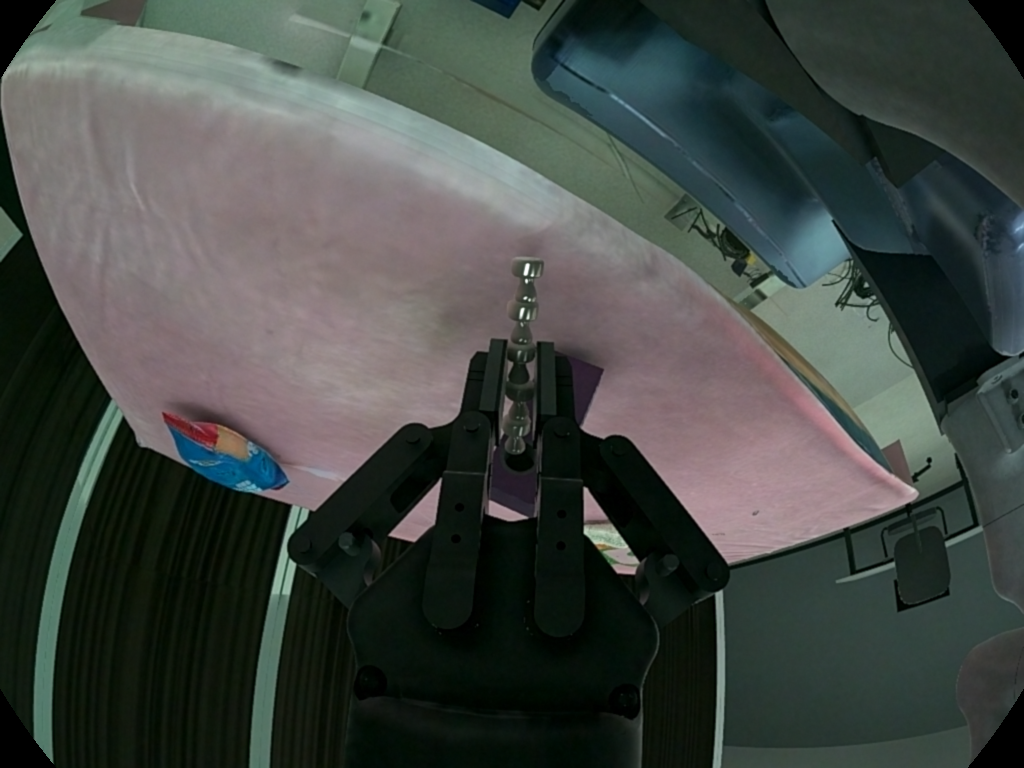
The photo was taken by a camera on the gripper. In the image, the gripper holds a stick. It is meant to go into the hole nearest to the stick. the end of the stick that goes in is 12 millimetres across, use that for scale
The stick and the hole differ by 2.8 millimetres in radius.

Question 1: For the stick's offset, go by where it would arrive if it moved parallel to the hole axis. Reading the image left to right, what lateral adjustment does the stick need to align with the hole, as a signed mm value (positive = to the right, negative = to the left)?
+3 mm

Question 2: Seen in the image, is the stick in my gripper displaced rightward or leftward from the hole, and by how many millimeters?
Leftward, 3 mm

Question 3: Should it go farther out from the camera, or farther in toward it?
Farther out from the camera, 14 mm.

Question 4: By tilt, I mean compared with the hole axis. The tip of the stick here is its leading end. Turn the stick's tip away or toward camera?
away

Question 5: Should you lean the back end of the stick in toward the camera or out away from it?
toward

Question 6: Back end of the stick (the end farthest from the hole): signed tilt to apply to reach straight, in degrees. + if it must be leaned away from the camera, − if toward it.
-31°
